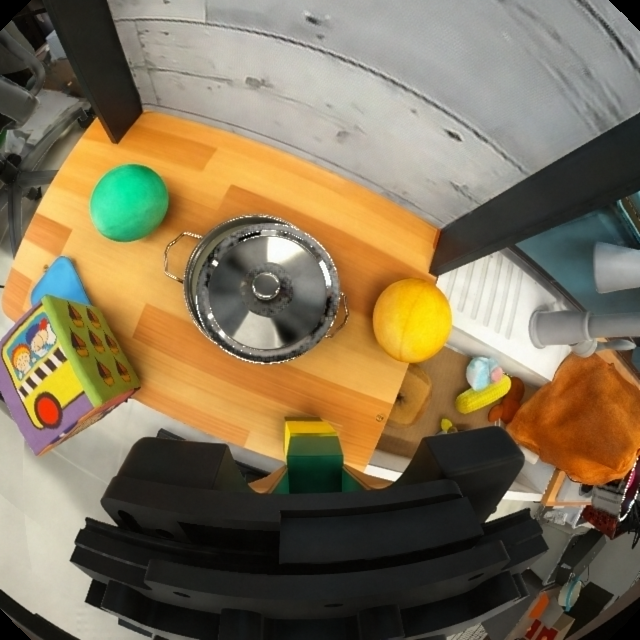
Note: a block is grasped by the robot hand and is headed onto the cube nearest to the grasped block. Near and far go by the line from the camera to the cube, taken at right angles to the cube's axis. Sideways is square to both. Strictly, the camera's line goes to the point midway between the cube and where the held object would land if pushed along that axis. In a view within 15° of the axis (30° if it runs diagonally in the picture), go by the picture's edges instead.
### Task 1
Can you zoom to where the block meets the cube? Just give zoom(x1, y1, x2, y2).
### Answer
zoom(250, 400, 350, 500)
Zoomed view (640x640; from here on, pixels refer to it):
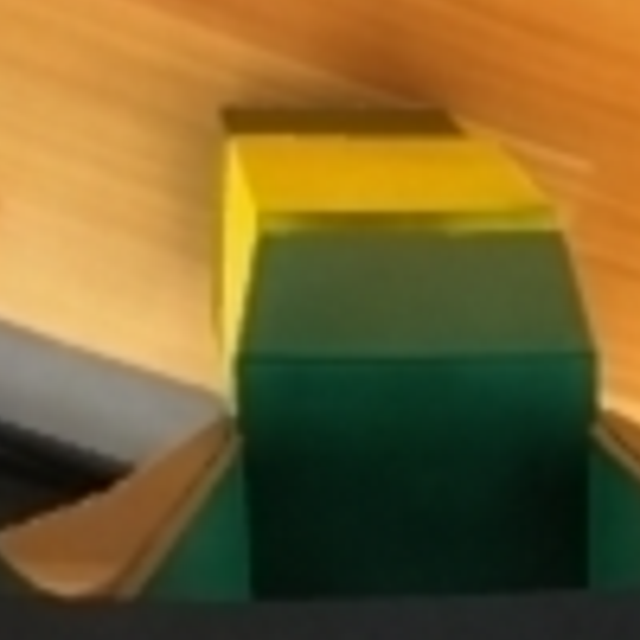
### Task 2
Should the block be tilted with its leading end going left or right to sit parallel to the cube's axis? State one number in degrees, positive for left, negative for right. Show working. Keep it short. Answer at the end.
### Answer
Leading end at (410, 367)
20 mm back along its center line: (415, 463)
If it were straight, that would be at (452, 453)
The difference has a component of 38.5 px left
At about 11.74 px/mm, that's 38.5 / 11.74 = 3.3 mm
Its rear end leans asin(3.3 / 20) = 9° that way, so its leading end points right
Answer: +9
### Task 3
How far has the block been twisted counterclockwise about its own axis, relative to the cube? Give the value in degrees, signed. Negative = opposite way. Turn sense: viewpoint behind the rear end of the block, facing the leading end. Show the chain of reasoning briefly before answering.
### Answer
Across its leading end, its midline runs from (257, 366) to (564, 364)
Matched to the cube, that would run from (257, 359) to (563, 372)
So it's rolled about 3° counterclockwise
Answer: +3
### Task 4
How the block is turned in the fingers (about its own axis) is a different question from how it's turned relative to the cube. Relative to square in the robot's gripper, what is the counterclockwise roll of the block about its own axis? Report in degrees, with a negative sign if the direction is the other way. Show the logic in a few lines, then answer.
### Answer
Across its leading end, its midline runs from (257, 366) to (564, 364)
Square in the fingers, that would run from (257, 369) to (564, 362)
So it's rolled about 1° clockwise
Answer: -1
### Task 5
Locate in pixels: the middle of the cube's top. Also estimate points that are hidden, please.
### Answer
(402, 352)
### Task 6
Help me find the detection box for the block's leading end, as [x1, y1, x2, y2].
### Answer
[253, 226, 567, 496]
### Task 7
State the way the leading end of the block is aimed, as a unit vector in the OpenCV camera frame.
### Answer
[-0.04, 0.02, 1.00]
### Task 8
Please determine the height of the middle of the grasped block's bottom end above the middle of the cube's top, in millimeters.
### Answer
4.3 mm
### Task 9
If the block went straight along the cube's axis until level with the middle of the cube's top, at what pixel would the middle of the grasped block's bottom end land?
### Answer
(403, 351)
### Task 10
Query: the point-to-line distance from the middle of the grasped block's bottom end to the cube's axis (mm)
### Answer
0.1 mm
